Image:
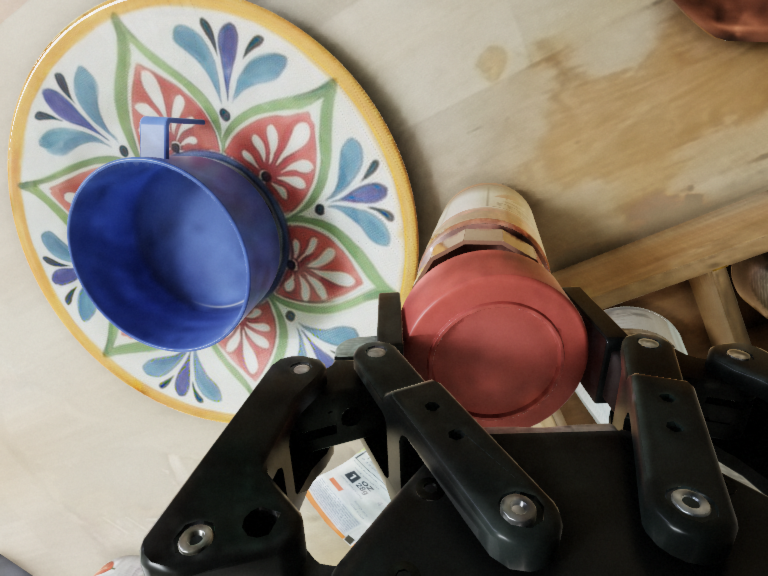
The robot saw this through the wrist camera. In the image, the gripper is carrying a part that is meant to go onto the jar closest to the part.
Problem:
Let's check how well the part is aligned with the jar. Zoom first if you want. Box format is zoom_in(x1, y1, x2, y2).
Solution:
zoom_in(370, 150, 670, 450)
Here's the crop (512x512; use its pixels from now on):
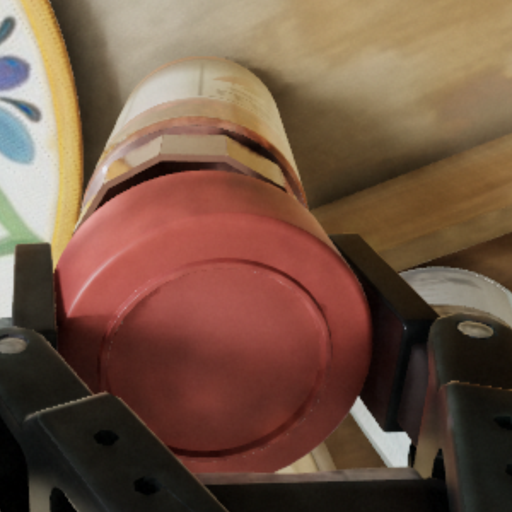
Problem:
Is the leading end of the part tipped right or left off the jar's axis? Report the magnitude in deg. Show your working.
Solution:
Leading end at [192, 308]
20 mm back along its center line: [215, 364]
If it were straight, that would be at [191, 359]
The difference has a component of 23.8 px right
At about 6.02 px/mm, that's 23.8 / 6.02 = 4.0 mm
Its back end leans asin(4.0 / 20) = 12° that way, so its leading end points left
So: left, 12°
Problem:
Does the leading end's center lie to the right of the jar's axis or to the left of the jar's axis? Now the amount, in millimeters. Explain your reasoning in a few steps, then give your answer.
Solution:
Leading end at [192, 308], jar at [189, 268]
Gap along the axis ≈ 12.5 mm
Pushed straight on, it lands at [193, 282]
Its miss has a component of 4.3 px right
Scale that way ≈ 4.95 px/mm
Offset = 4.3 / 4.95 = 0.9 mm
So: right, 0.9 mm
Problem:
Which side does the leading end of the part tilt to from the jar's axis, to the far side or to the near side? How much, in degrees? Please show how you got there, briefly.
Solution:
Leading end at [192, 308]
20 mm back along its center line: [215, 364]
If it were straight, that would be at [191, 359]
The difference has a component of 5.1 px to the far side
At about 5.19 px/mm, that's 5.1 / 5.19 = 1.0 mm
Its back end leans asin(1.0 / 20) = 3° that way, so its leading end points to the near side
So: near side, 3°
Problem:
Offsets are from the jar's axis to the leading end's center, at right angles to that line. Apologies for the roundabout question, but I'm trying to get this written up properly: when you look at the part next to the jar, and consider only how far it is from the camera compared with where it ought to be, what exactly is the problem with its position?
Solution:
It's too far from the camera
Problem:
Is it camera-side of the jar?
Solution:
No.
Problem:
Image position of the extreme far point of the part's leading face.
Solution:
[188, 429]
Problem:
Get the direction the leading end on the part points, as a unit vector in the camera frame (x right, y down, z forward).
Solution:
[0.00, -0.39, 0.92]
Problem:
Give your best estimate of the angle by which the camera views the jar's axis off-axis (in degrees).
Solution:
23°
